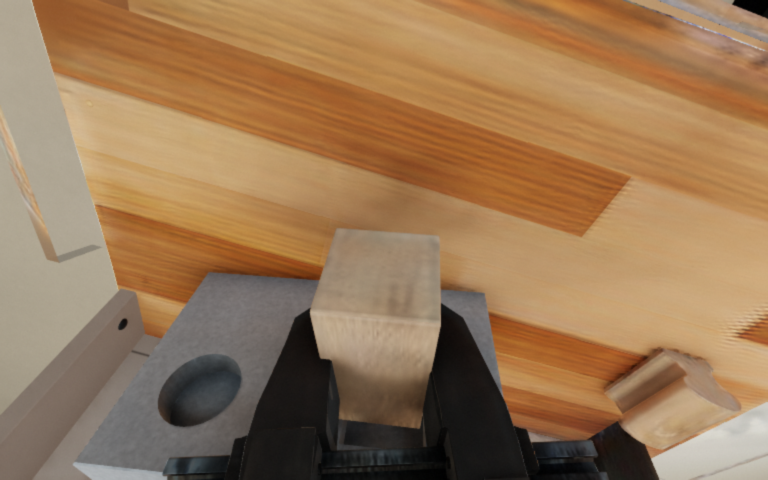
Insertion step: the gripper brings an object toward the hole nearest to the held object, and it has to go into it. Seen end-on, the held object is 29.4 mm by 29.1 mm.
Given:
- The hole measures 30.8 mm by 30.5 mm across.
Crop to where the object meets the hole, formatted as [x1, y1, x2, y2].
[190, 120, 550, 480]
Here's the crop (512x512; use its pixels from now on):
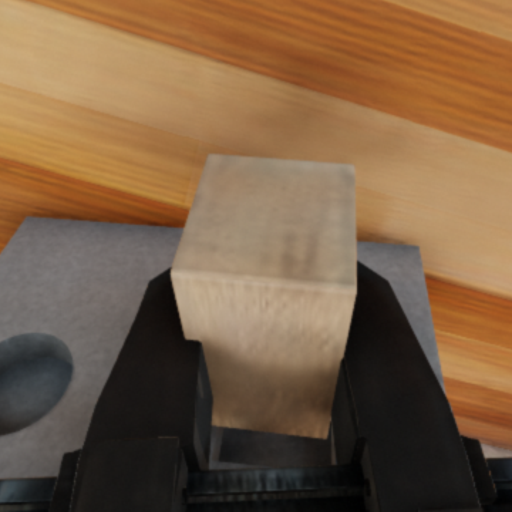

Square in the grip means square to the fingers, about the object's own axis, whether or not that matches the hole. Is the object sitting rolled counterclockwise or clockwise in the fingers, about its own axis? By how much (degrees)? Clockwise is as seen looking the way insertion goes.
clockwise, 9 degrees

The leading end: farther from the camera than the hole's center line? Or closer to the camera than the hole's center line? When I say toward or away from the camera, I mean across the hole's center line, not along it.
farther

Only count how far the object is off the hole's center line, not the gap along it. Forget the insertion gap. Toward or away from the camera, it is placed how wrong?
Too far away from the camera

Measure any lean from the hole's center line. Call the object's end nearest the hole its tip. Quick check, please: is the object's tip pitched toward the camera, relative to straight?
No

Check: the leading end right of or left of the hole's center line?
left

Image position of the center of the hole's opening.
(278, 405)

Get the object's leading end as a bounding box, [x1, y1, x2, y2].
[204, 316, 330, 440]

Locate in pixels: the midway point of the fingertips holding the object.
(269, 294)

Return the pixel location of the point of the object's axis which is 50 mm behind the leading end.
(272, 251)

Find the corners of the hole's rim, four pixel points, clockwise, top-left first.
(231, 349), (335, 358), (335, 473), (211, 460)

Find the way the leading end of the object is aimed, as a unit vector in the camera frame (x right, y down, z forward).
[-0.01, 0.73, 0.68]

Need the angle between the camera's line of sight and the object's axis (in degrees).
25 degrees

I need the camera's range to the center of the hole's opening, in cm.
14.9 cm

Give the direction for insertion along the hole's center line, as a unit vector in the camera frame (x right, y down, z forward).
[-0.01, 0.79, 0.61]

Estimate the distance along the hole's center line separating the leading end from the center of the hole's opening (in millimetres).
12.5 mm

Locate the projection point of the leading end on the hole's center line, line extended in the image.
(279, 380)

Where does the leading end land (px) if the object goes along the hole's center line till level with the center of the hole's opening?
(271, 398)
